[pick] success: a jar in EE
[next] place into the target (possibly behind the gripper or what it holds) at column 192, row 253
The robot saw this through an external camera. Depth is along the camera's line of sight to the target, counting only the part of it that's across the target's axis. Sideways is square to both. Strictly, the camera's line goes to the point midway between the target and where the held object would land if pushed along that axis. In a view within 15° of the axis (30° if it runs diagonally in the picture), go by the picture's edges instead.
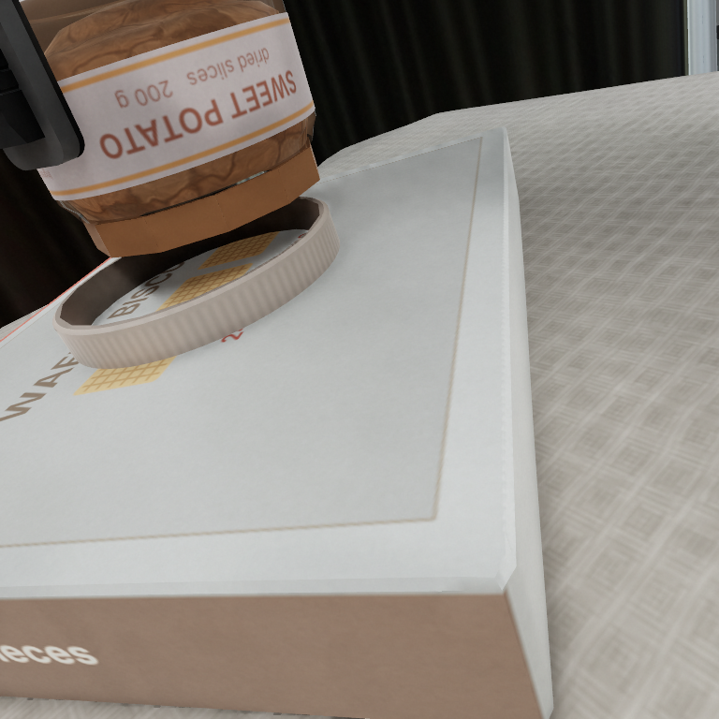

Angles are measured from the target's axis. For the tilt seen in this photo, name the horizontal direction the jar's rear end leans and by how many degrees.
Right, 2°

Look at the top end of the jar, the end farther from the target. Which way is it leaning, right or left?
Right

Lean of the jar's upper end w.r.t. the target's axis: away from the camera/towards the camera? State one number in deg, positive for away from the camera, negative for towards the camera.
-1

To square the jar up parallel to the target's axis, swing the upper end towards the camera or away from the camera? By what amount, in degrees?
1° away

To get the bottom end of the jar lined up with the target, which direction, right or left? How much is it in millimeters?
11.3 mm left

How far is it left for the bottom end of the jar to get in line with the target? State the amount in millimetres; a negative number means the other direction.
11.3

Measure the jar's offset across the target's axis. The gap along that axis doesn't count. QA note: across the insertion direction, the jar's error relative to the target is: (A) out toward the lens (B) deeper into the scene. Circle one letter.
B

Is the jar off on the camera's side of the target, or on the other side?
the other side

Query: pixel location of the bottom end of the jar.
[211, 206]

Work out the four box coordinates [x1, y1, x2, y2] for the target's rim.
[60, 198, 319, 326]

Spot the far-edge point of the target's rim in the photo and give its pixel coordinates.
[183, 227]

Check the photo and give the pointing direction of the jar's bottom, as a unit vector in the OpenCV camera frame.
[0.26, 0.82, 0.51]

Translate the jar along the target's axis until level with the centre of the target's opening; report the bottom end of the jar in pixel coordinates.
[217, 220]

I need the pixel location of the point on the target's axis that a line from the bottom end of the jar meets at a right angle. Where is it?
[184, 237]
